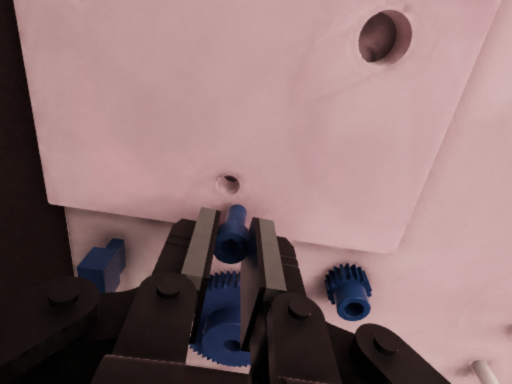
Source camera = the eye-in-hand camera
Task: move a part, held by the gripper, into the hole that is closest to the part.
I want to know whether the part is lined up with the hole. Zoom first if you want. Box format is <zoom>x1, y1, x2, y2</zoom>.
<zoom>190, 130, 330, 270</zoom>
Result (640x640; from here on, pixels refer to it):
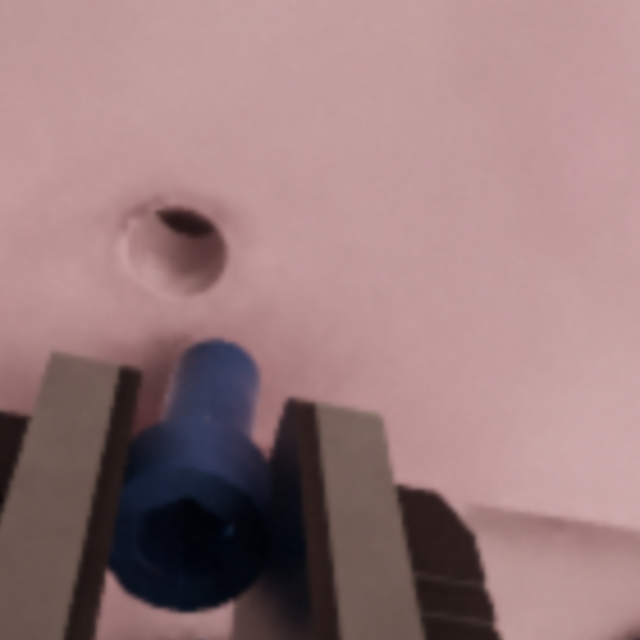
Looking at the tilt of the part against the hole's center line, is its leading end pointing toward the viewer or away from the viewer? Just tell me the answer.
away
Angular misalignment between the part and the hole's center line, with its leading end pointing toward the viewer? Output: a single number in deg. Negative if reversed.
-4.6
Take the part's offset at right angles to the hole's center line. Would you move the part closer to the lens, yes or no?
Yes
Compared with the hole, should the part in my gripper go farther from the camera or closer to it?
It should go closer to the camera.
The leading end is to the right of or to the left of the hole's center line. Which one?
right
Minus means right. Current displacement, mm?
-6 mm
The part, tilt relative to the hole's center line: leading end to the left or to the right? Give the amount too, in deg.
0.0 degrees
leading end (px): (216, 377)
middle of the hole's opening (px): (176, 254)
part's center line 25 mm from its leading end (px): (185, 529)
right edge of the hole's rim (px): (224, 266)
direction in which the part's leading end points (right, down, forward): [0.04, -0.38, 0.92]
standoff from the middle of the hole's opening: 3 mm
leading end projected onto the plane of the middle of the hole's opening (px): (220, 359)
